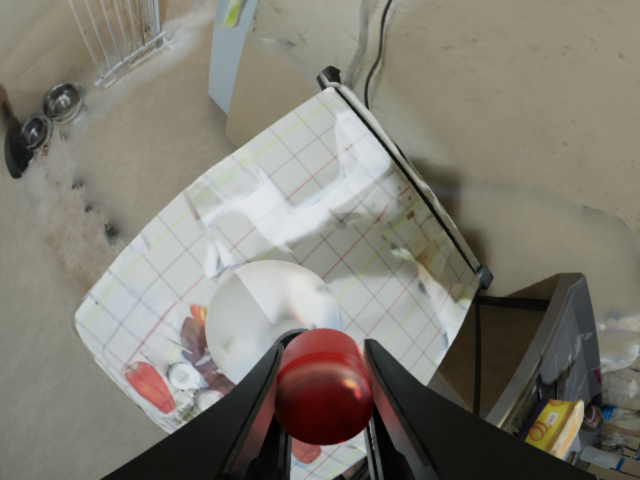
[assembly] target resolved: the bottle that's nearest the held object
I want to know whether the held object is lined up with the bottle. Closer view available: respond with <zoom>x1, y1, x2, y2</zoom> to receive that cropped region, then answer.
<zoom>250, 260, 450, 460</zoom>
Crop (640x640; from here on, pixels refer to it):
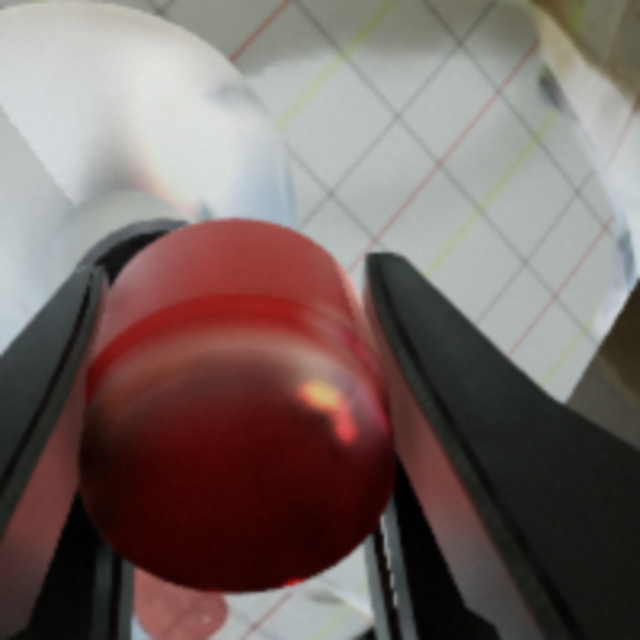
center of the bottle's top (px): (158,311)
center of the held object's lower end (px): (233,334)
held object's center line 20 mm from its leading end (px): (236,429)
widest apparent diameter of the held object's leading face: 261 px
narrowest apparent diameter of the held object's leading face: 227 px
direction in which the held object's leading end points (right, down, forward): [0.00, -0.02, 1.00]
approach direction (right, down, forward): [-0.34, 0.07, 0.94]
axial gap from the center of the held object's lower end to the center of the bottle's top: 9 mm
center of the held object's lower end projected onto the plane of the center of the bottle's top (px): (206,309)
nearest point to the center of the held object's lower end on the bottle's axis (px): (181,336)

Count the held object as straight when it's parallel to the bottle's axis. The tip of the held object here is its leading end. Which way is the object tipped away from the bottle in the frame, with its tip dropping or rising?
rising

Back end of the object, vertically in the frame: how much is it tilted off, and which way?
5.0°, down

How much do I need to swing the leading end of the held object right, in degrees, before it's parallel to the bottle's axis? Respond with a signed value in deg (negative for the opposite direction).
-19.5

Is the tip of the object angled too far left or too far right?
Too far right
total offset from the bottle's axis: 6 mm
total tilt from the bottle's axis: 20.2 degrees
